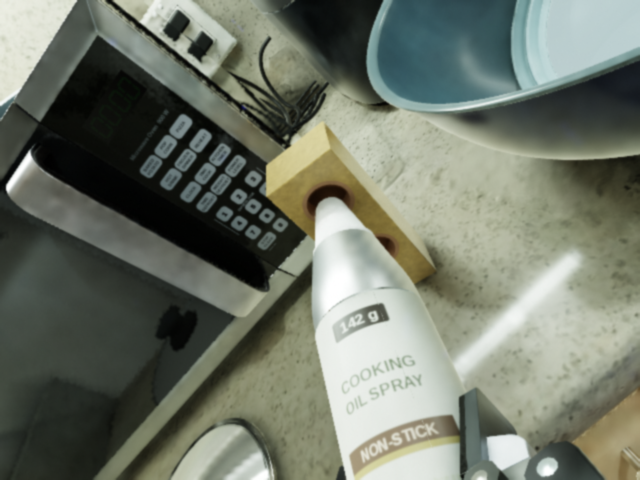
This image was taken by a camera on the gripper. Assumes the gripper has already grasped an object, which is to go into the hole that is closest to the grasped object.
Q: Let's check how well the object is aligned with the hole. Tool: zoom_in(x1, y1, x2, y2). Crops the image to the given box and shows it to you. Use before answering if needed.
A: zoom_in(290, 140, 430, 280)
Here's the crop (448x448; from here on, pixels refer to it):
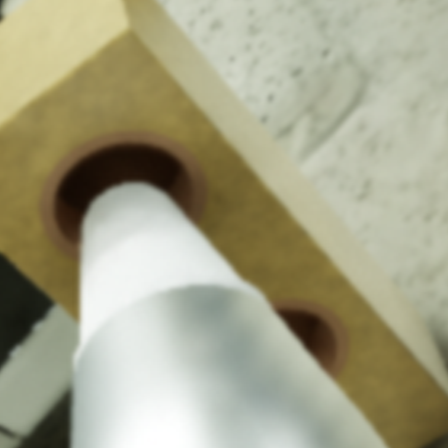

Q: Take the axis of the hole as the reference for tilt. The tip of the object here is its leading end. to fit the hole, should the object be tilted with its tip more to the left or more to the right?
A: right

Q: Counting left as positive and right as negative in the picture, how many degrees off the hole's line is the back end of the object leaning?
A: -4°

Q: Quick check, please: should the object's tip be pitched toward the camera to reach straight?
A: No
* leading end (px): (126, 212)
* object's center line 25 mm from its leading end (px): (155, 297)
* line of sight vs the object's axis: 40 degrees
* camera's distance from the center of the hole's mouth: 26.7 cm
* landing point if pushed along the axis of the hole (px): (124, 203)
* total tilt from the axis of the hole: 6 degrees
